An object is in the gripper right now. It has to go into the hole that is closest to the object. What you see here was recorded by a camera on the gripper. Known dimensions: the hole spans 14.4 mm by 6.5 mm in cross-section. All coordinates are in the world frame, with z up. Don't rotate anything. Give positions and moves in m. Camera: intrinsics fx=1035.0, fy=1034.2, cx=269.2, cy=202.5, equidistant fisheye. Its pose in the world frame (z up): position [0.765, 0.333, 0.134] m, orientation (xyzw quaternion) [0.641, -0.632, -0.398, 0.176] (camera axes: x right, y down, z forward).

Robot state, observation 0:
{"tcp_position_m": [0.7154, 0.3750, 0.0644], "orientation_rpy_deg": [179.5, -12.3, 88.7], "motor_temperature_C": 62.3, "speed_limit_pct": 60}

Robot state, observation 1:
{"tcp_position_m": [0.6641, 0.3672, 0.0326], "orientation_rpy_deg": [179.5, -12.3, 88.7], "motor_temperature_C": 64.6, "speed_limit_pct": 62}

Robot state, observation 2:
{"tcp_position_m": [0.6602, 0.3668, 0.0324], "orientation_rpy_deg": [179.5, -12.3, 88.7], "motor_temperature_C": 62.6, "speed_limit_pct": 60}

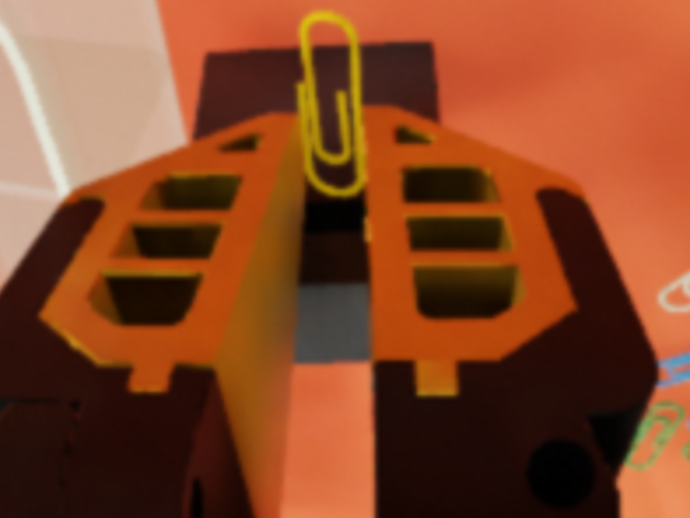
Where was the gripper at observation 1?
[0.6641, 0.3672, 0.0326]

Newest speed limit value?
60%

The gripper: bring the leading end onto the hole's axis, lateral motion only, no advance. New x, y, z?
[0.6602, 0.3666, 0.0332]
